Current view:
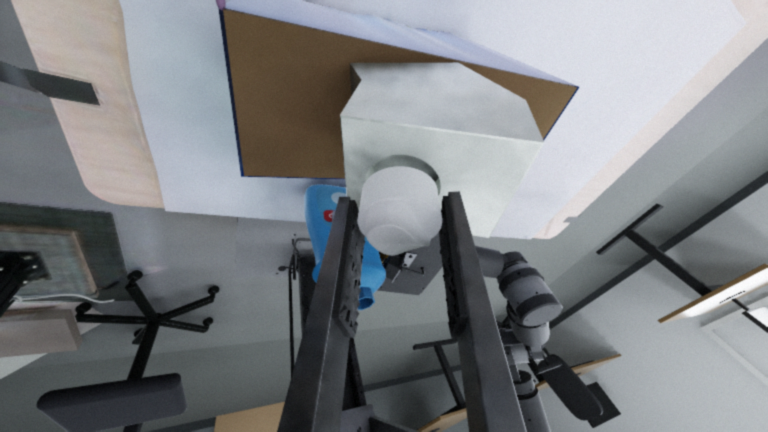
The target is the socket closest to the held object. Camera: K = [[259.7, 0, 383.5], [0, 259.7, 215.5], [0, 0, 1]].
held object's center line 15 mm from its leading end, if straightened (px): x=394, y=221
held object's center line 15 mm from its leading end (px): x=399, y=223
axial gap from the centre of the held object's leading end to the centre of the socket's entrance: 11.3 mm
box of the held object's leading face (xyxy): [362, 166, 437, 218]
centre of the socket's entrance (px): x=402, y=186
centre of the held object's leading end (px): x=399, y=195
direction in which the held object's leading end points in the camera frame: [0.04, -0.79, 0.62]
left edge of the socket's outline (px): x=365, y=179
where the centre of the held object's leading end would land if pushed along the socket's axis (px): x=402, y=178
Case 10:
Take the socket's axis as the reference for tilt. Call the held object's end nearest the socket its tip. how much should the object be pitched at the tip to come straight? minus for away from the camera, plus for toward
-4°
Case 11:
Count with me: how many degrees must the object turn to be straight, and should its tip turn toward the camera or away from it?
4 degrees, away from the camera.
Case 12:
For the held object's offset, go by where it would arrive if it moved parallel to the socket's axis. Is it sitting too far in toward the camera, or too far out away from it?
Too far in toward the camera
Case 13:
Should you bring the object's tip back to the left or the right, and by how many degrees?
The right, 8°
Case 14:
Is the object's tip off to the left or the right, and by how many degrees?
The left, 8°
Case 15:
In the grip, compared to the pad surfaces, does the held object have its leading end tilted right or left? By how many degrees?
0 degrees
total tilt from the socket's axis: 9 degrees
